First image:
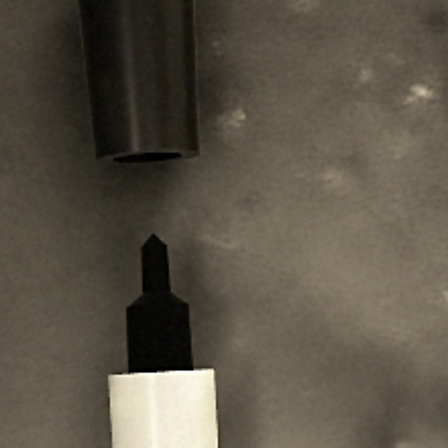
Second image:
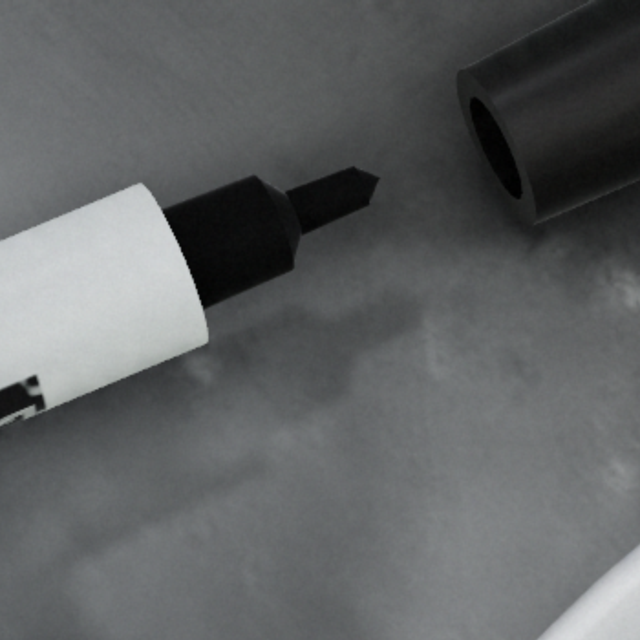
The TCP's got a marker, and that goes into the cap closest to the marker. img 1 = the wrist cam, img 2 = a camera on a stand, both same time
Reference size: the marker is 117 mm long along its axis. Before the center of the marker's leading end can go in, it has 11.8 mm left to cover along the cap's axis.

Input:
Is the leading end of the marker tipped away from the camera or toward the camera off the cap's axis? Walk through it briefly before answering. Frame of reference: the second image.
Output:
If it were straight, the marker would be seen about 80° from end-on
It's seen about 77° from end-on
Its rear end leans 80 - 77 = 3° toward the camera, so its leading end points away from the camera
Final answer: Away
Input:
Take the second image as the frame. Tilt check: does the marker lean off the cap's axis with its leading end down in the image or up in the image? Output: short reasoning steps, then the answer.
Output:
Leading end at [379, 177]
30 mm back along its center line: [82, 301]
If it were straight, that would be at [87, 316]
The difference has a component of 15.9 px up in the image
At about 11.04 px/mm, that's 15.9 / 11.04 = 1.4 mm
Its rear end leans asin(1.4 / 30) = 3° that way, so its leading end points down in the image
Final answer: Down
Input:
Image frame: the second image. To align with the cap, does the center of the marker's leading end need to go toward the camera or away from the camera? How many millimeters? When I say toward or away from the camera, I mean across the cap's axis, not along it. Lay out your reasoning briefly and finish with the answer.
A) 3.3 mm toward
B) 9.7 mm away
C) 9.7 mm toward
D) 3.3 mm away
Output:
The second image: leading end at [379, 177], cap at [495, 148]
The first image: leading end at [153, 232], cap at [147, 157]
Let g be the gap along the axis, d the offset away from the second image's camera, and s the offset downward in the second image
s ≈ -2.2 mm
In the second image it looks 10.8 mm out along the axis: 0.98 g + 0.22 d = 10.8
In the first image it looks 0.0 mm across the axis (right is positive): -0.56 d + 0.83 s = 0.0
Solving: g = 11.8 mm, d = -3.3 mm
Final answer: D
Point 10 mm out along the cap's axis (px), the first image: [152, 222]
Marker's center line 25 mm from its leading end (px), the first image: [162, 399]
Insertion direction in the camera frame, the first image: [-0.07, -1.00, -0.01]
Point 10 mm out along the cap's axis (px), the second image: [401, 193]
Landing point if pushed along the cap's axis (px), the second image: [493, 123]
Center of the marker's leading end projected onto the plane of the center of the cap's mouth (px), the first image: [147, 154]
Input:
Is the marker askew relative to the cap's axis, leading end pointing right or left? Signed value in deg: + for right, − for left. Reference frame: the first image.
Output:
+1
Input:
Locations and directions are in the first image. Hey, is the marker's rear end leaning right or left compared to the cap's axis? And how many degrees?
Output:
Left, 1°
